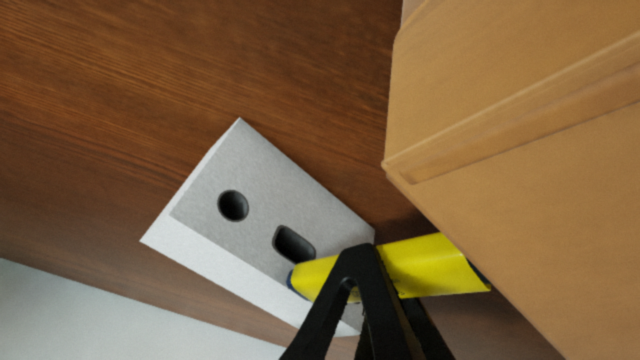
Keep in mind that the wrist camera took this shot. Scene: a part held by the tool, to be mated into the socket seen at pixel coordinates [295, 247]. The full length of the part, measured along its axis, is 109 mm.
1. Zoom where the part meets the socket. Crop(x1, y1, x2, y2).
crop(230, 110, 480, 360)
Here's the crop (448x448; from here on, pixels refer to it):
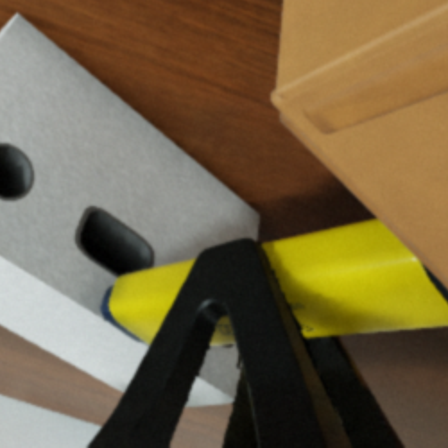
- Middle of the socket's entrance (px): (116, 247)

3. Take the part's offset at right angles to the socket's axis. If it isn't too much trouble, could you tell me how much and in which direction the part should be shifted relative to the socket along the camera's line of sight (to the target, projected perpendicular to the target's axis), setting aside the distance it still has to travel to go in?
8.8 mm away from the camera

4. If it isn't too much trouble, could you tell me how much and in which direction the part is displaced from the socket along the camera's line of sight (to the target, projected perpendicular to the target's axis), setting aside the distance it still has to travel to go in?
8.8 mm toward the camera
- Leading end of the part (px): (123, 315)

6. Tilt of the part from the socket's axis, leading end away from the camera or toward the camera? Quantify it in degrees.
Toward, 5°

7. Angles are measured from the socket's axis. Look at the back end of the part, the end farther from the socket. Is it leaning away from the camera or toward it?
Away
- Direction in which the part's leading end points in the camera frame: [-0.74, 0.32, 0.59]
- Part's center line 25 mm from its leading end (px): (195, 304)
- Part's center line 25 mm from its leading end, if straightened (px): (187, 297)
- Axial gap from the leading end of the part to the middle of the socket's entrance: 4.6 mm
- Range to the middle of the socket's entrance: 16.3 cm

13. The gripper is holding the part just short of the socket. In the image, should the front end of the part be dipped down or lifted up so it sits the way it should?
down

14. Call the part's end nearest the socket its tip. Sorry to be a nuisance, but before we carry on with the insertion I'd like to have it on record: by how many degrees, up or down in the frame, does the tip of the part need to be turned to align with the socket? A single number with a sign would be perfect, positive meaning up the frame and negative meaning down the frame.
-5°
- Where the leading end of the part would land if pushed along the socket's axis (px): (112, 318)
